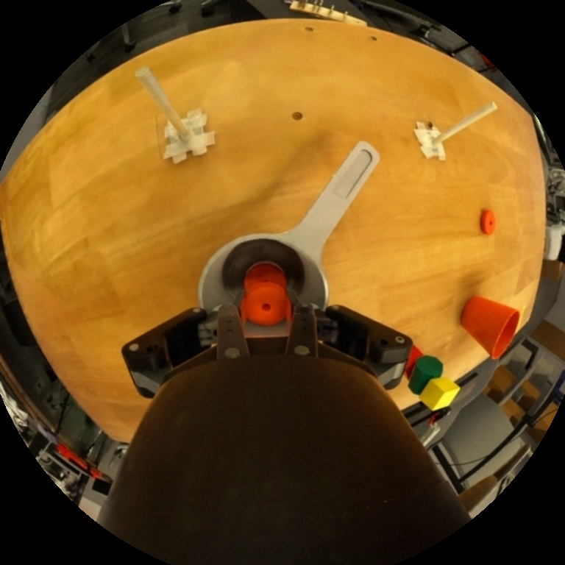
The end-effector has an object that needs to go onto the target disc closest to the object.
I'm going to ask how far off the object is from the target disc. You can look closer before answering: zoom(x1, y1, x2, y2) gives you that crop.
zoom(190, 230, 310, 350)
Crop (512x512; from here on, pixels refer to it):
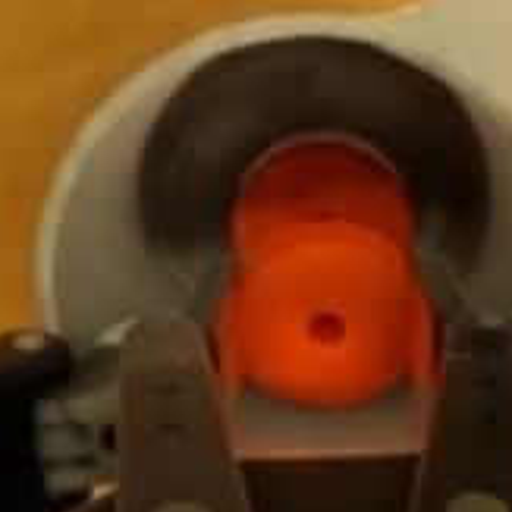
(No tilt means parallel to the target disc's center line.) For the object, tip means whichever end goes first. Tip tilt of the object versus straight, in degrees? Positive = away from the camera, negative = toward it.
-7°
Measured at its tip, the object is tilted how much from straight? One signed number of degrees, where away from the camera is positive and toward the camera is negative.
-7°
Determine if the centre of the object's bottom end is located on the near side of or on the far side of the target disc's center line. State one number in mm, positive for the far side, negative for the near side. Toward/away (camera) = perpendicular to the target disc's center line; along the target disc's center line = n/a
12.2
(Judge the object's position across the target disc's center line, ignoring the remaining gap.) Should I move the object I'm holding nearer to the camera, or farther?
I should move it nearer.
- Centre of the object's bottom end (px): [324, 303]
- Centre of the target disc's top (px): [322, 231]
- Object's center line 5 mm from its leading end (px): [324, 316]
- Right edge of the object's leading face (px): [417, 298]
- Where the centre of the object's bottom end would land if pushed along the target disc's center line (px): [323, 288]
